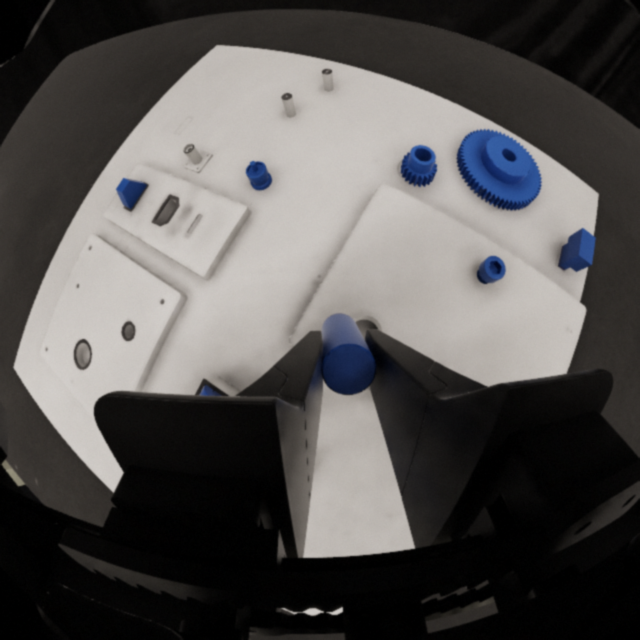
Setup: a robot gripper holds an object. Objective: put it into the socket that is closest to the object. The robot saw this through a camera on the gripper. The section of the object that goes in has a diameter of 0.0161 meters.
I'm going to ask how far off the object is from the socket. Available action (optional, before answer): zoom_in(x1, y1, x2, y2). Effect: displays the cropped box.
zoom_in(270, 220, 440, 390)
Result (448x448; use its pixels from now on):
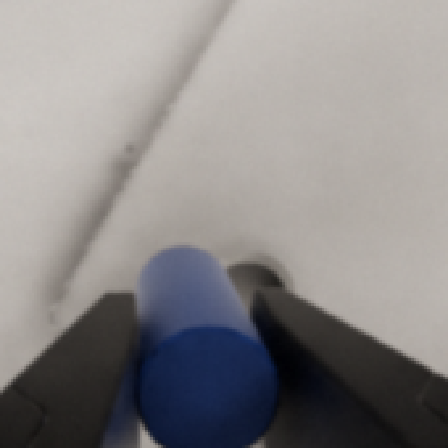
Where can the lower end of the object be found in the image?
(183, 292)
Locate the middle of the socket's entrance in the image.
(250, 296)
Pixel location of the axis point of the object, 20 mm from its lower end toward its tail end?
(191, 324)
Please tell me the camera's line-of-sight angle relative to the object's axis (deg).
14.0
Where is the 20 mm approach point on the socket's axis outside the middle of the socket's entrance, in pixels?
(256, 284)
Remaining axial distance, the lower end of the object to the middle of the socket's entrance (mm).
Can't tell exactly when looking along the axis: about 11 to 27 mm. A look from the side would help.
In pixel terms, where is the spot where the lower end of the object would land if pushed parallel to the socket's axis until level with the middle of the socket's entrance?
(186, 301)
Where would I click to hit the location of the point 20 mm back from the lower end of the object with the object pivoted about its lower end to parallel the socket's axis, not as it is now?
(178, 277)
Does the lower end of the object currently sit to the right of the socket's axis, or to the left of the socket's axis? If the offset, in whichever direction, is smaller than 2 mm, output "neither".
left
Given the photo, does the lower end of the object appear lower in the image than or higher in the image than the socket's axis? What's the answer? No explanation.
lower
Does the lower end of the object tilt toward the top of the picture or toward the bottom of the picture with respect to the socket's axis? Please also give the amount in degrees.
19.5° up
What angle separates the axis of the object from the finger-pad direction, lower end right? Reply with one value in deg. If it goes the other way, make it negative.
+1.5
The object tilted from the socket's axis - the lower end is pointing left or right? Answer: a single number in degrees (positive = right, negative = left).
-5.0
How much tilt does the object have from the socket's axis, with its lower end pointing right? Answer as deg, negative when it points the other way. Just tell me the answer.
-5.0
